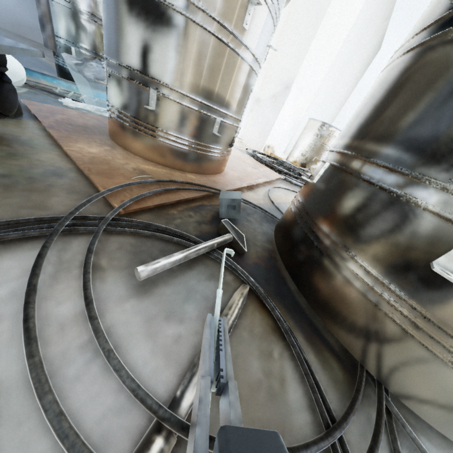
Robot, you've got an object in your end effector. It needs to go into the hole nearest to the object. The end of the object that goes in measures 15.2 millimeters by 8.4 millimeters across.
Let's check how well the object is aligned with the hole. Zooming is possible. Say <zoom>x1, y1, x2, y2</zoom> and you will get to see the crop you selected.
<zoom>170, 190, 270, 290</zoom>
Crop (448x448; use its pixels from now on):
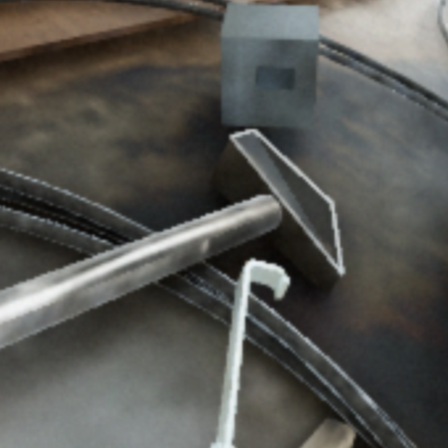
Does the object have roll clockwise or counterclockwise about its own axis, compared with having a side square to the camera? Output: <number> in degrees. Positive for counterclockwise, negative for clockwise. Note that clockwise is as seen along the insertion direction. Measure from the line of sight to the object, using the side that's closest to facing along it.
-15.1
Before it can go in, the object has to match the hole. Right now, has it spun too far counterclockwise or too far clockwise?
clockwise
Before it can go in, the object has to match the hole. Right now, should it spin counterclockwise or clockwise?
counterclockwise
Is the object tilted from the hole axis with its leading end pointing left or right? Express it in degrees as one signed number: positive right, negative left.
1.0
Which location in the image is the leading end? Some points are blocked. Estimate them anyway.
(263, 270)
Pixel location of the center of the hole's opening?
(274, 78)
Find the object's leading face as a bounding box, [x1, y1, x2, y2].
[241, 257, 285, 283]
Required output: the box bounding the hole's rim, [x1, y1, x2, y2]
[255, 66, 294, 90]
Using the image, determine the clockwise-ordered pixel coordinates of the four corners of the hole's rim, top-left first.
(255, 66), (294, 67), (293, 90), (255, 88)
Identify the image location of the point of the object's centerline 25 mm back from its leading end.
(258, 333)
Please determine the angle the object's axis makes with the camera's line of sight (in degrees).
47.1
